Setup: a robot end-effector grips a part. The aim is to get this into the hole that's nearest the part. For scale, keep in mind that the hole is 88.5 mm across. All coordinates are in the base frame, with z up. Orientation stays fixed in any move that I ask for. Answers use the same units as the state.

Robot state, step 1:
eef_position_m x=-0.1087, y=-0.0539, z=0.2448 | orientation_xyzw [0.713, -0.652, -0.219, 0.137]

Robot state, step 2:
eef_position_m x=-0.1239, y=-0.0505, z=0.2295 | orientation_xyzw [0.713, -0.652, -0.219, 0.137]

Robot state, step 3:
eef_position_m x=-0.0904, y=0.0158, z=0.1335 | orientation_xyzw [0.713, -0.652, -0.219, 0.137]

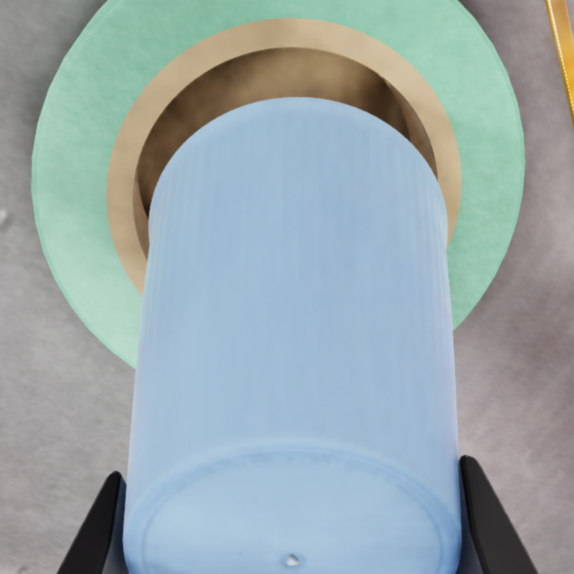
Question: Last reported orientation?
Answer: [0.713, -0.652, -0.219, 0.137]

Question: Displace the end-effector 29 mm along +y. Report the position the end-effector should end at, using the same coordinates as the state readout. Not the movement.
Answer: x=-0.0904, y=0.0448, z=0.1335

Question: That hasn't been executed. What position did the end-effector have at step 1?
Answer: x=-0.1087, y=-0.0539, z=0.2448
